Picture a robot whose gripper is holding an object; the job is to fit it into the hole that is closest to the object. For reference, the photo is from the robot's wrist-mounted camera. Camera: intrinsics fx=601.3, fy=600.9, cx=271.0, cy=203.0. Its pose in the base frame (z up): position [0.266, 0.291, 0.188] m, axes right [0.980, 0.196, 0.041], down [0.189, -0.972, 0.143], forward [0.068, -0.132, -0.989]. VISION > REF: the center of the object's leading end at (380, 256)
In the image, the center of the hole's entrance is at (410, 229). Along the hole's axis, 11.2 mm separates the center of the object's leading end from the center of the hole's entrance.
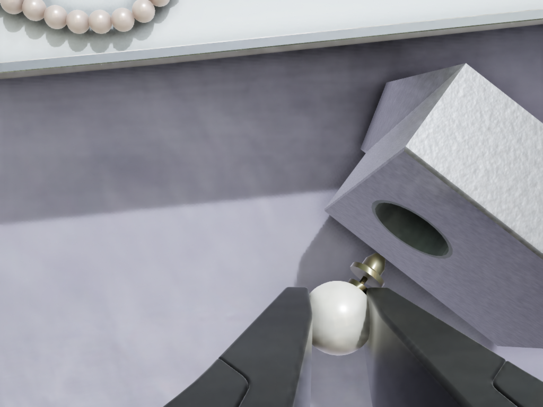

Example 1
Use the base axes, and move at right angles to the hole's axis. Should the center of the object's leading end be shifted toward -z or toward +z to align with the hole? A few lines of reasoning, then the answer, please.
Move to the right ≈ 1.8 mm, along [0.88, -0.36, 0.31]
Move further from the camera ≈ 9.5 mm, along [0.14, -0.44, -0.89]
z: 1.8 × 0.31 + 9.5 × -0.89 = -7.9 mm
Answer: -z
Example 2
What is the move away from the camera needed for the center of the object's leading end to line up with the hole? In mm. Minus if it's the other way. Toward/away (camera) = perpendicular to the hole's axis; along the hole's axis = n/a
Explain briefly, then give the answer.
Leading end at (380, 256), hole at (410, 229)
Gap along the axis ≈ 11.2 mm
Pushed straight in, it lands at (413, 209)
Its miss has a component of 18.0 px nearer to the camera
Scale that way ≈ 1.89 px/mm
Offset = 18.0 / 1.89 = 9.5 mm
Answer: 9.5
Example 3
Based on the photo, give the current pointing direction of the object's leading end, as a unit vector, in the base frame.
[0.46, 0.82, -0.35]
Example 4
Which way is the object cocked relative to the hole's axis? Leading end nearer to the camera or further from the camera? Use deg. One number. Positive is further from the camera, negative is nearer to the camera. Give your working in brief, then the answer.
If it were straight, the object would be seen about 73° from end-on
It's seen about 72° from end-on
Its back end leans 73 - 72 = 1° nearer to the camera, so its leading end points further from the camera
Answer: 1
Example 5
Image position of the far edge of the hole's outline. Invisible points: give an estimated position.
(402, 241)
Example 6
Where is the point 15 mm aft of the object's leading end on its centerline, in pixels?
(334, 322)
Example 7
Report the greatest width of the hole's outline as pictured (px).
85
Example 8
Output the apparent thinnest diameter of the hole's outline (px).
30
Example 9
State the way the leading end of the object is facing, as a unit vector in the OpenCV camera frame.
[0.60, -0.76, 0.27]
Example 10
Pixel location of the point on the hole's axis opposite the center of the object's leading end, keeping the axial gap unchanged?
(380, 273)
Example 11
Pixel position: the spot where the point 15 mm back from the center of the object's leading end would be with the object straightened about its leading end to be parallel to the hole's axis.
(334, 322)
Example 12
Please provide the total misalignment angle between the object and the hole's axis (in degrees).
1
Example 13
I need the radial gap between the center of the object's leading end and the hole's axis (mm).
9.7
